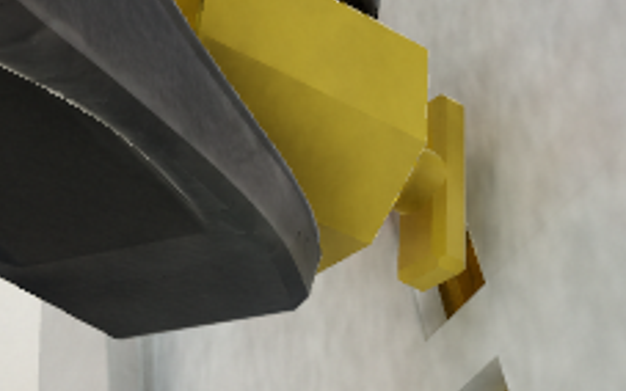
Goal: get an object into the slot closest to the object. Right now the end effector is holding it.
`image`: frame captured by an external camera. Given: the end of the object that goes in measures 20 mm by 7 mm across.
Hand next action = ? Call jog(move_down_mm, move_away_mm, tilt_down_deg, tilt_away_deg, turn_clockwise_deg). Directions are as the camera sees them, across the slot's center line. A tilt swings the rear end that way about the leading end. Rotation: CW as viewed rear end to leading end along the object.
jog(4.1, 4.7, -1, -1, -20)
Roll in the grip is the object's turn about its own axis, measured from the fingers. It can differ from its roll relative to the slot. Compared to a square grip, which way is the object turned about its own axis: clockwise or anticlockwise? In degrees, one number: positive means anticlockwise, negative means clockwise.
0
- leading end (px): [448, 196]
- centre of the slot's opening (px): [428, 231]
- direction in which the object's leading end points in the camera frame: [0.75, 0.44, 0.50]
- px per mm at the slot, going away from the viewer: 5.5
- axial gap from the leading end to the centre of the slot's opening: 2.9 mm
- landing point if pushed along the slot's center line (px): [469, 206]
